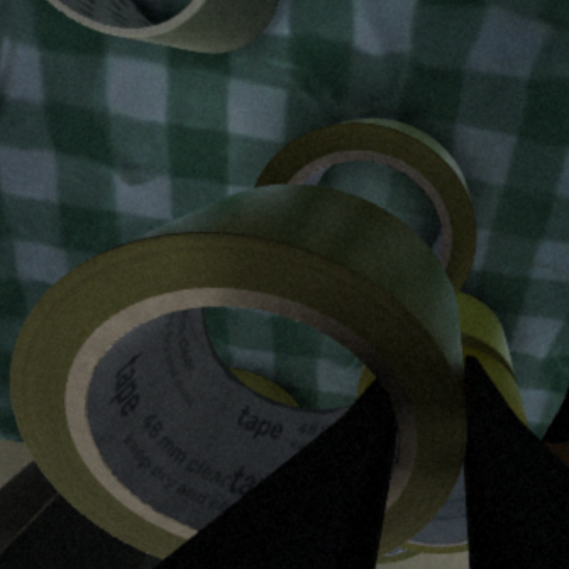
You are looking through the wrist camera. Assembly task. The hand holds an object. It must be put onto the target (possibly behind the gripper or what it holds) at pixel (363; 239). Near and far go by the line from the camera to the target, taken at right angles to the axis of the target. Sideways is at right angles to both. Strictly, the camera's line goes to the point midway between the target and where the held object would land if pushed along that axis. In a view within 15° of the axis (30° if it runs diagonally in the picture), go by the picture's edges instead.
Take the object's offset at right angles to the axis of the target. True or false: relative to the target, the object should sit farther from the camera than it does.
False
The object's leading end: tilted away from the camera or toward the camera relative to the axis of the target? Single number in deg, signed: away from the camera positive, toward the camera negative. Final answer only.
0
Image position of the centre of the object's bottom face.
(311, 327)
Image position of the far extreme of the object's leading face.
(253, 425)
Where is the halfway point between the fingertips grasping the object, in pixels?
(432, 374)
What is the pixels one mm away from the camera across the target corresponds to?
1.9
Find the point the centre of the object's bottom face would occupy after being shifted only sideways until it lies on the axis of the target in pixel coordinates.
(333, 288)
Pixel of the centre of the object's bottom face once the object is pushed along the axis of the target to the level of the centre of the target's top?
(346, 269)
